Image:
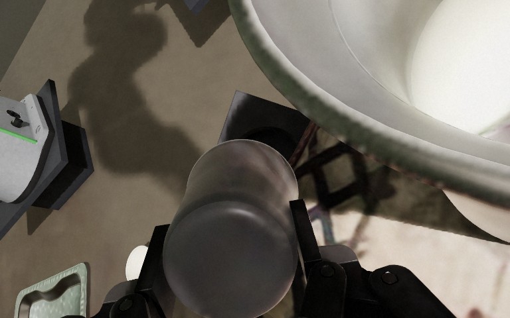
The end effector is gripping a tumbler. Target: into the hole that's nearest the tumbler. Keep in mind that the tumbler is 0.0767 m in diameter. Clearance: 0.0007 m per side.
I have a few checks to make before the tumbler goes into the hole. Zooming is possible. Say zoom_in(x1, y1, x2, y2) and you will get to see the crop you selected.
zoom_in(160, 98, 380, 318)
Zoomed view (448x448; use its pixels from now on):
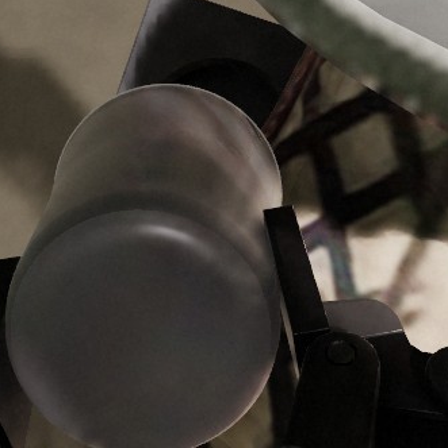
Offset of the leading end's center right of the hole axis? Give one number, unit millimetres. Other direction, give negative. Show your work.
Leading end at (167, 196), hole at (218, 135)
Gap along the axis ≈ 111.6 mm
Pushed straight in, it lands at (186, 180)
Its miss has a component of 32.9 px left
Scale that way ≈ 2.01 px/mm
Offset = 32.9 / 2.01 = 16.4 mm
Final answer: -16.4
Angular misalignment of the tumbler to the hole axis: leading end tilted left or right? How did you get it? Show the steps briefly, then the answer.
Leading end at (167, 196)
50 mm back along its center line: (158, 242)
If it were straight, that would be at (152, 210)
The difference has a component of 6.2 px right
At about 3.75 px/mm, that's 6.2 / 3.75 = 1.7 mm
Its back end leans asin(1.7 / 50) = 2° that way, so its leading end points left
Final answer: Left
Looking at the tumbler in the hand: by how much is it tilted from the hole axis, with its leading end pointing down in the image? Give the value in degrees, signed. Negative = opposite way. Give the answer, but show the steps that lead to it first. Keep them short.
Leading end at (167, 196)
50 mm back along its center line: (158, 242)
If it were straight, that would be at (152, 210)
The difference has a component of 31.8 px down in the image
At about 3.77 px/mm, that's 31.8 / 3.77 = 8.4 mm
Its back end leans asin(8.4 / 50) = 10° that way, so its leading end points up in the image
Final answer: -10
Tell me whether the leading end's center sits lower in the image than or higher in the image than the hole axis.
Lower
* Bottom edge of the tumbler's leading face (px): (168, 305)
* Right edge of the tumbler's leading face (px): (282, 196)
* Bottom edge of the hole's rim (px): (218, 214)
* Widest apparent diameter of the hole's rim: 158 px
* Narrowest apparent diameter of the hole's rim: 156 px
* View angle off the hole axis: 1°
